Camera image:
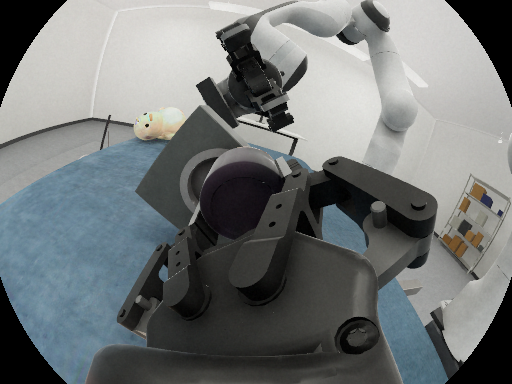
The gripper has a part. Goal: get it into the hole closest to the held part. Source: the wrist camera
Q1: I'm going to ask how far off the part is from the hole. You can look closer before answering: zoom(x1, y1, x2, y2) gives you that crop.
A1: zoom(140, 100, 320, 280)
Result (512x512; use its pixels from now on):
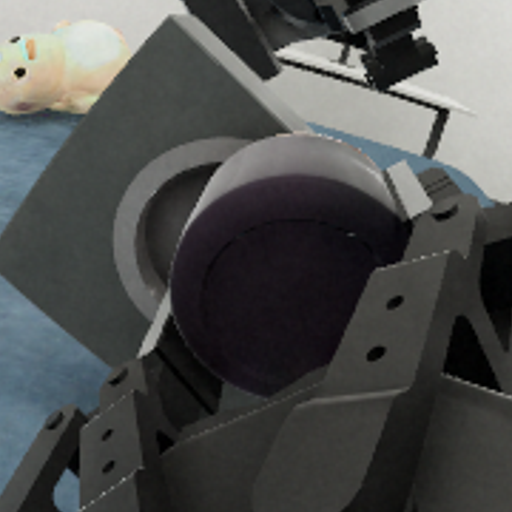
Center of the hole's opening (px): (228, 256)
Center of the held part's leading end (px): (300, 232)
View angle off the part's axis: 22 degrees
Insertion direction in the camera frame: [-0.03, -0.43, 0.90]
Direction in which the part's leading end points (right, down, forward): [-0.03, -0.43, 0.90]
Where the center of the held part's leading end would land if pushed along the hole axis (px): (301, 220)

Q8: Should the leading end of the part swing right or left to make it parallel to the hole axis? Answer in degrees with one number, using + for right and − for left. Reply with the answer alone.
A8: 0

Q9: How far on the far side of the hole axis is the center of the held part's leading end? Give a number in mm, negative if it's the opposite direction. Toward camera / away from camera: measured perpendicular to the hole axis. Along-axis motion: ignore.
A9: -16.7
